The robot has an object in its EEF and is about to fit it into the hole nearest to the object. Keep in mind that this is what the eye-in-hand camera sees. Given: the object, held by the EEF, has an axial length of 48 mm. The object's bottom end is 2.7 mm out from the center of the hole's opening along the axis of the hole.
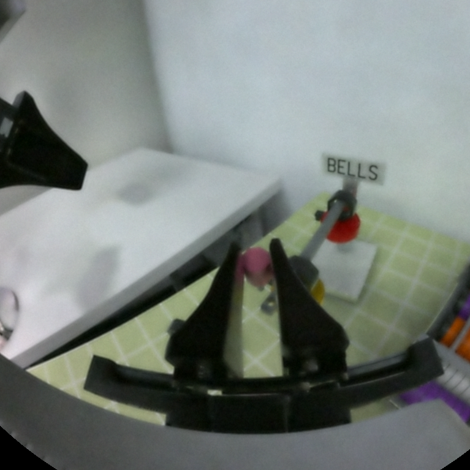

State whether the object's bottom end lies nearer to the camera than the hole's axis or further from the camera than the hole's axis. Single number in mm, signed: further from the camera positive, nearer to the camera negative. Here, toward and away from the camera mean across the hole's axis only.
9
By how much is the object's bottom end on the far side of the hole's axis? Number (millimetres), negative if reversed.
9
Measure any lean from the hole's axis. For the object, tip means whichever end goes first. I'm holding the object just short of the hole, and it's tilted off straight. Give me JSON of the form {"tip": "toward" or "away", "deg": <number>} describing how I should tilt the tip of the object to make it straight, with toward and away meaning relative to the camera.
{"tip": "toward", "deg": 15}
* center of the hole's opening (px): (271, 301)
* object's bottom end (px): (261, 290)
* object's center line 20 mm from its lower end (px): (259, 279)
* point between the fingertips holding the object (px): (255, 250)
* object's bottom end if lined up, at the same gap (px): (270, 299)
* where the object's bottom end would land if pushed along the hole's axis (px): (261, 292)
